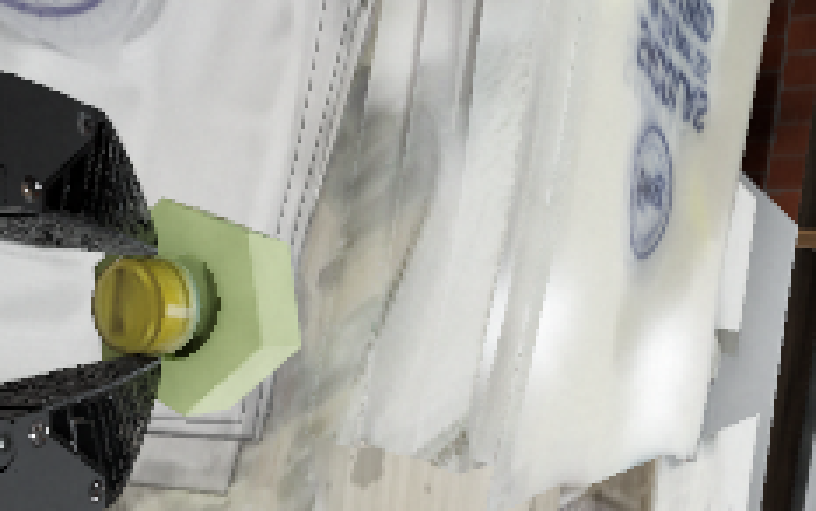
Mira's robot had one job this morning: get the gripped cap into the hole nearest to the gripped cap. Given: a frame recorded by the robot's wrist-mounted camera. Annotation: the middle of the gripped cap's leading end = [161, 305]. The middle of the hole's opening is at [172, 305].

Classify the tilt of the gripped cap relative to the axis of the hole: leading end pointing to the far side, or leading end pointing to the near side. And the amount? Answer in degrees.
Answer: near side, 4 deg
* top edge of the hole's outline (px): [176, 250]
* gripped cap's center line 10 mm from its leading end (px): [135, 306]
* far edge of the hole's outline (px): [128, 302]
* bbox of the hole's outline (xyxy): [127, 250, 219, 360]
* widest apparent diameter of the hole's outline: 110 px
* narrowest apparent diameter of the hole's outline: 91 px
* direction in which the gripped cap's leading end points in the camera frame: [0.42, -0.03, 0.91]
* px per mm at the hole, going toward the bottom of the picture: 3.4
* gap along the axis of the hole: 2.9 mm
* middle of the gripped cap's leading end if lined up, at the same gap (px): [166, 304]
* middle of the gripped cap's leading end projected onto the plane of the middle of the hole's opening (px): [167, 306]
